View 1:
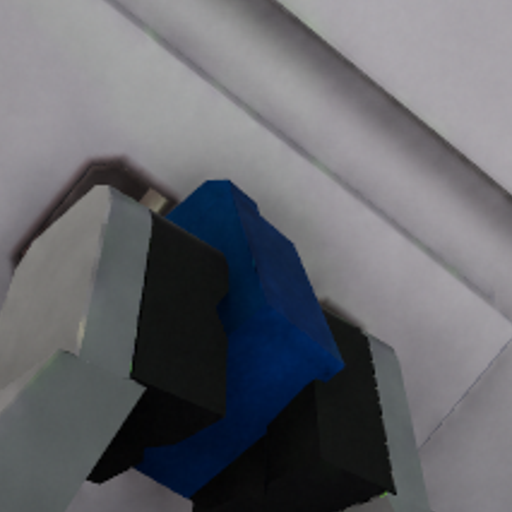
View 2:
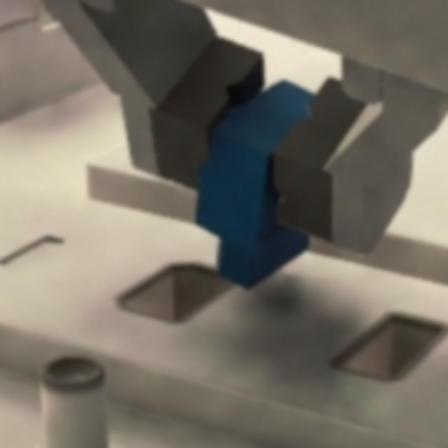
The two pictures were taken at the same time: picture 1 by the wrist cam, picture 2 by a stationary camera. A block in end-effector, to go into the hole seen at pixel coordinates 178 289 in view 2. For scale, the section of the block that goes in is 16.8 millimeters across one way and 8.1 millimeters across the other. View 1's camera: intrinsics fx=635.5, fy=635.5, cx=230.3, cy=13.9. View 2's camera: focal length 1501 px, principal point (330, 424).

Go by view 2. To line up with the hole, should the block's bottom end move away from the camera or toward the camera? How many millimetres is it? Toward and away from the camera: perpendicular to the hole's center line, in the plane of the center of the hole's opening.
4.1 mm toward

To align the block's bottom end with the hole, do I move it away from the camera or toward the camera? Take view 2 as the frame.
toward

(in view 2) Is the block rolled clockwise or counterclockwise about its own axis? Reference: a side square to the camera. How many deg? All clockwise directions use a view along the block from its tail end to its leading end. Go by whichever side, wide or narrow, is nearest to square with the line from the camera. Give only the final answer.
32° clockwise

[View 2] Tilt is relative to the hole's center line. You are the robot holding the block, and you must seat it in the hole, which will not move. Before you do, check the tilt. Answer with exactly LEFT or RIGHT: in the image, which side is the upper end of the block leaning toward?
RIGHT

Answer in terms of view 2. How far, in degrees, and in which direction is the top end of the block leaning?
4° to the right

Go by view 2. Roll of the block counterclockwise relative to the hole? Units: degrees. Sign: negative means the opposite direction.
-7

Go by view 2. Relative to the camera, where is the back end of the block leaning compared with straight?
Toward the camera

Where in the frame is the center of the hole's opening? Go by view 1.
(89, 235)

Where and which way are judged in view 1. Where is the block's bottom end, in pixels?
(190, 228)

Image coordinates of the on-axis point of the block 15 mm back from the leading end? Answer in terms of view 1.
(208, 315)

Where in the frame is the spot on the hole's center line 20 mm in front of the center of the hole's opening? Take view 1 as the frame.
(76, 328)

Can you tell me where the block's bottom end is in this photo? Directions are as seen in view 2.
(259, 259)

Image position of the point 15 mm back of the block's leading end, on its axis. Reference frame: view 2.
(269, 178)

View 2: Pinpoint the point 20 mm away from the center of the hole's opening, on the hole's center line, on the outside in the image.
(178, 168)

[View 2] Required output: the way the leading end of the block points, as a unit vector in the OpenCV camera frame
[-0.13, 0.77, 0.63]

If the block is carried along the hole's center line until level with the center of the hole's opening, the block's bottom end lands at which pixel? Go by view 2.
(258, 280)

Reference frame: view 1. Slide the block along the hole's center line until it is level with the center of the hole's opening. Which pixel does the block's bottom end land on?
(188, 215)

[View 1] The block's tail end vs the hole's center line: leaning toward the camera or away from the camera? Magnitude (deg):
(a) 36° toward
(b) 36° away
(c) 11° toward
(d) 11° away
d

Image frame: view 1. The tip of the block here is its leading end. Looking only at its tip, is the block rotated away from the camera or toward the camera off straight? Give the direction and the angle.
Toward the camera, 11°
